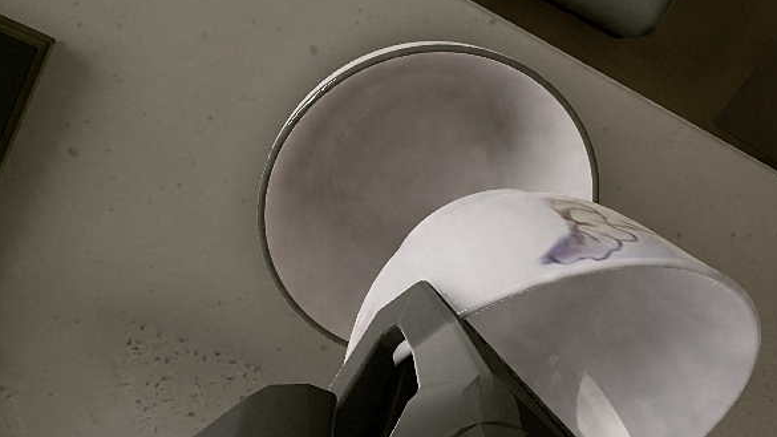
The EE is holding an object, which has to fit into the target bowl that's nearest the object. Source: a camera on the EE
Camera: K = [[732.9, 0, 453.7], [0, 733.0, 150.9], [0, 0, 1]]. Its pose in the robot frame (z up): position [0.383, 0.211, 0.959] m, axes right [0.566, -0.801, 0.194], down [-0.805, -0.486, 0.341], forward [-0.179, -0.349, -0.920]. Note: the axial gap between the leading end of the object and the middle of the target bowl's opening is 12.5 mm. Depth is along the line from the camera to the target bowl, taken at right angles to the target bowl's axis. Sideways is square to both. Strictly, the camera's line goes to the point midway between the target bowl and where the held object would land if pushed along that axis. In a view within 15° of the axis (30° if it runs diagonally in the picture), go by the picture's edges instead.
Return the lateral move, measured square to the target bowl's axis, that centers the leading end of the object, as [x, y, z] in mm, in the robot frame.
[1.2, 15.6, 0.0]

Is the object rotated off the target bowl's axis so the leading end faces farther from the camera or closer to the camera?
Closer

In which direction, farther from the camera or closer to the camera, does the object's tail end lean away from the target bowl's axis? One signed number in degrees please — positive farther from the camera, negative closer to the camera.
18

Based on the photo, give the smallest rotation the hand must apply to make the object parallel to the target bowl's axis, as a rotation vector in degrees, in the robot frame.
[-15, 11, 0]

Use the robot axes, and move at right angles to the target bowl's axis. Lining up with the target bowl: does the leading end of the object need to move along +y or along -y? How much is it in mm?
15.6 mm +y

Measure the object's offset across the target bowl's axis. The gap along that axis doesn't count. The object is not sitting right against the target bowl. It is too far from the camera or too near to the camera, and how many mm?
Too far from the camera, by 13.7 mm.

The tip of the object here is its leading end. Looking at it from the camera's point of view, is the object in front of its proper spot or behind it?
behind

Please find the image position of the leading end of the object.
(481, 259)

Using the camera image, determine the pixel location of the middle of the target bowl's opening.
(436, 216)

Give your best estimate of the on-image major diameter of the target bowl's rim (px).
336

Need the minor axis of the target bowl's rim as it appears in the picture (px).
298

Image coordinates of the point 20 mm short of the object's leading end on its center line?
(502, 308)

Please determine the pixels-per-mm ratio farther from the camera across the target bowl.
2.8

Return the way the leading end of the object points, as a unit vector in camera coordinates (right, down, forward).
[-0.28, -0.60, 0.75]

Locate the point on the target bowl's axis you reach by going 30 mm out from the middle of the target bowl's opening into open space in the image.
(454, 261)

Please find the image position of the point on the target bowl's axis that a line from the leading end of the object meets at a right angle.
(443, 234)

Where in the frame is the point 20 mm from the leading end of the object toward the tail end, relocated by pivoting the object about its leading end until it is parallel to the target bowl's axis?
(497, 292)

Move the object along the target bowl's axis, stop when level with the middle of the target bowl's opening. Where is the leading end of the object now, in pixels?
(473, 241)
